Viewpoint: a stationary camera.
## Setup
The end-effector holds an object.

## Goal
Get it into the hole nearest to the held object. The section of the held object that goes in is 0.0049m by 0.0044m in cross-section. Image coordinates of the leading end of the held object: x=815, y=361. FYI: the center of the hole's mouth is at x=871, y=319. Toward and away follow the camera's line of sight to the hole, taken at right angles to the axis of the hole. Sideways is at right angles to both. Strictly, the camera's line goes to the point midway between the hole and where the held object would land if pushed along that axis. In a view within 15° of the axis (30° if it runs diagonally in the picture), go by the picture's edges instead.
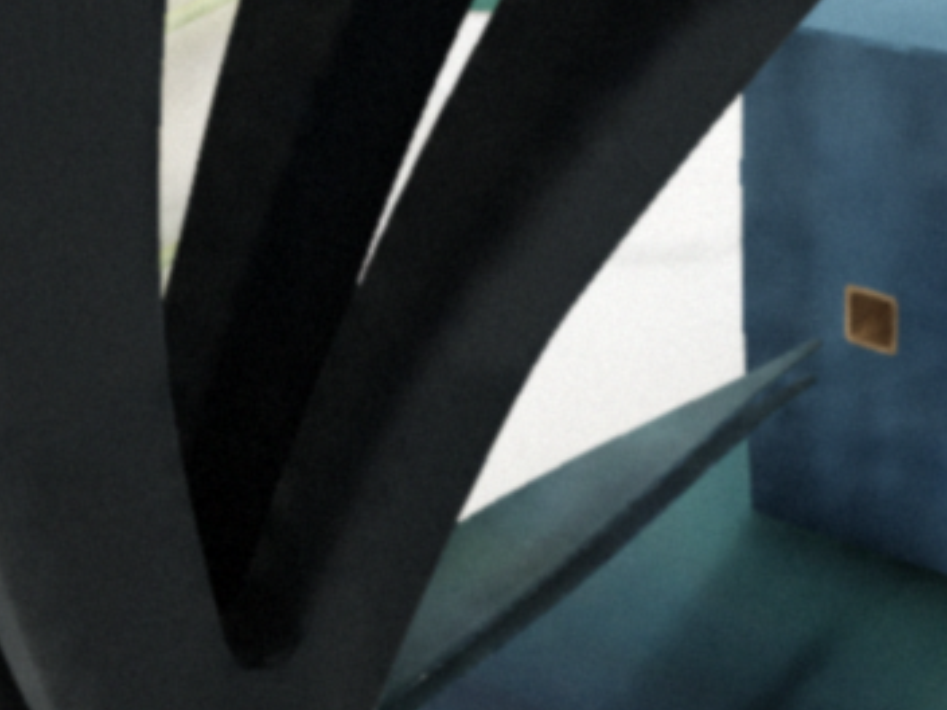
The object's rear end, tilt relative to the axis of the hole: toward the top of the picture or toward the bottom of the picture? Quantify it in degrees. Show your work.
Leading end at x=815, y=361
50 mm back along its center line: x=472, y=584
If it were straight, that would be at x=483, y=638
The difference has a component of 46.8 px toward the top of the picture
At about 13.84 px/mm, that's 46.8 / 13.84 = 3.4 mm
Its rear end leans asin(3.4 / 50) = 4° that way, so its leading end points toward the bottom of the picture
Answer: Up, 4°
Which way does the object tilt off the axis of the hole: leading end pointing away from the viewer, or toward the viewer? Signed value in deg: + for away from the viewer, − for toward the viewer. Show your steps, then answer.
If it were straight, the object would be seen about 41° from end-on
It's seen about 37° from end-on
Its rear end leans 41 - 37 = 4° toward the viewer, so its leading end points away from the viewer
Answer: 4
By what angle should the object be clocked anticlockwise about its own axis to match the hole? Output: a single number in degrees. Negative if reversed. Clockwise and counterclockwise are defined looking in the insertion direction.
7
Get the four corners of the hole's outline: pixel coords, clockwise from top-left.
x=850, y=290, x=892, y=301, x=891, y=349, x=850, y=338
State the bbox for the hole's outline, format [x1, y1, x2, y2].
[850, 290, 892, 349]
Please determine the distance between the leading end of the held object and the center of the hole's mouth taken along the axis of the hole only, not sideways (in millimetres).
10.7 mm
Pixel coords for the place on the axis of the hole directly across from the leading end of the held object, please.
x=819, y=360
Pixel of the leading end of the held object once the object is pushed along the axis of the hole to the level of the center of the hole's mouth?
x=867, y=320
